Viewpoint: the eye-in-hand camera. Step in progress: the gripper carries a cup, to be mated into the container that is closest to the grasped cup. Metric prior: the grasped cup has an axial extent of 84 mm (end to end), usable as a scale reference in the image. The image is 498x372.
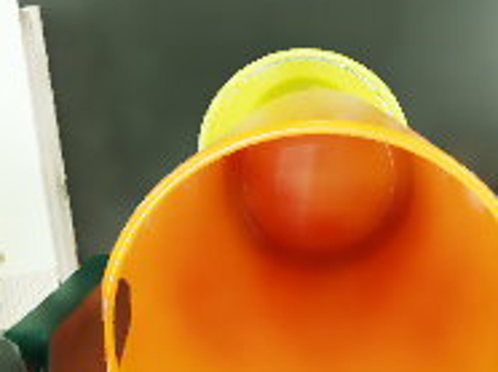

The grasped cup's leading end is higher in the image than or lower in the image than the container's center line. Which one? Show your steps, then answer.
Leading end at (318, 178), container at (305, 155)
Gap along the axis ≈ 39.2 mm
Pushed straight in, it lands at (316, 161)
Its miss has a component of 5.3 px toward the bottom of the picture
Scale that way ≈ 2.76 px/mm
Offset = 5.3 / 2.76 = 1.9 mm
Final answer: lower
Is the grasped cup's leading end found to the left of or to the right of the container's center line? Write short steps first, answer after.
Leading end at (318, 178), container at (305, 155)
Gap along the axis ≈ 39.2 mm
Pushed straight in, it lands at (316, 161)
Its miss has a component of 11.1 px to the right
Scale that way ≈ 2.76 px/mm
Offset = 11.1 / 2.76 = 4.0 mm
Final answer: right
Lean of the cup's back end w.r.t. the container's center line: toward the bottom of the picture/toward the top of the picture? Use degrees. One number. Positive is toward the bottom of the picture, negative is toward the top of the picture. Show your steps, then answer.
Leading end at (318, 178)
50 mm back along its center line: (319, 252)
If it were straight, that would be at (322, 213)
The difference has a component of 39.5 px toward the bottom of the picture
At about 4.46 px/mm, that's 39.5 / 4.46 = 8.9 mm
Its back end leans asin(8.9 / 50) = 10° that way, so its leading end points toward the top of the picture
Final answer: 10
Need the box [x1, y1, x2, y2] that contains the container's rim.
[205, 55, 405, 256]
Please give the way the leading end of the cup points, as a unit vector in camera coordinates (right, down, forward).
[-0.02, -0.16, 0.99]
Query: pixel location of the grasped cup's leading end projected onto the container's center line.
(305, 171)
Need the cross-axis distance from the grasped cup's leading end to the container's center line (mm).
4.5 mm
